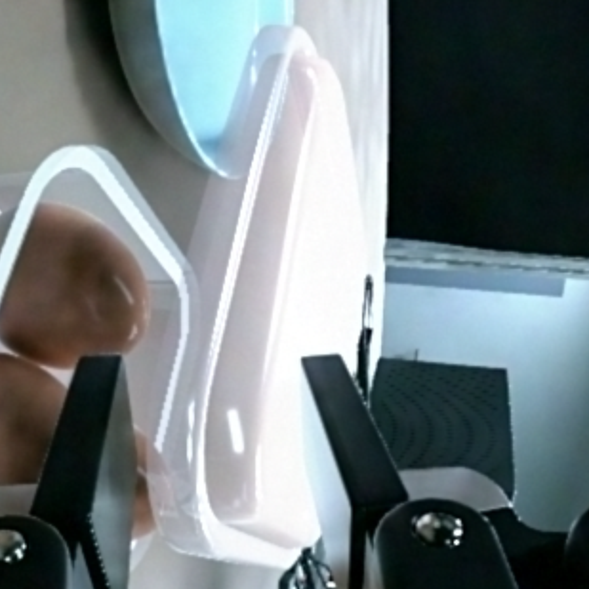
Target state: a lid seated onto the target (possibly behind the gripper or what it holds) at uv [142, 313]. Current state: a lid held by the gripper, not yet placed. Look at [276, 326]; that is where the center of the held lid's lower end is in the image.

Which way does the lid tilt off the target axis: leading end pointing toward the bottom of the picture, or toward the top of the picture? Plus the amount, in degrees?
down, 1 deg
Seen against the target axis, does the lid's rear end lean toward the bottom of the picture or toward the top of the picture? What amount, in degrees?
up, 1 deg
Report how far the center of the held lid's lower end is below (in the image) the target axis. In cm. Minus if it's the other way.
-0.06
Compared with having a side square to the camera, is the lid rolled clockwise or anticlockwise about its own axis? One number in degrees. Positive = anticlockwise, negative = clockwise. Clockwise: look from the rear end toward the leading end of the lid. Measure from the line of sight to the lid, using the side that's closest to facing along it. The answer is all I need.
-23
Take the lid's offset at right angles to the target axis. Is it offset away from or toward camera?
Toward
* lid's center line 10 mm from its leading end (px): [322, 330]
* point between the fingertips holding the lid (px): [215, 414]
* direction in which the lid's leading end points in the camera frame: [-0.96, -0.06, 0.26]
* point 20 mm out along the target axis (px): [221, 323]
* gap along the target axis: 3.34 cm
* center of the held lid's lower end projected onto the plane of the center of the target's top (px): [137, 310]
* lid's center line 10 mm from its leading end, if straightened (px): [322, 331]
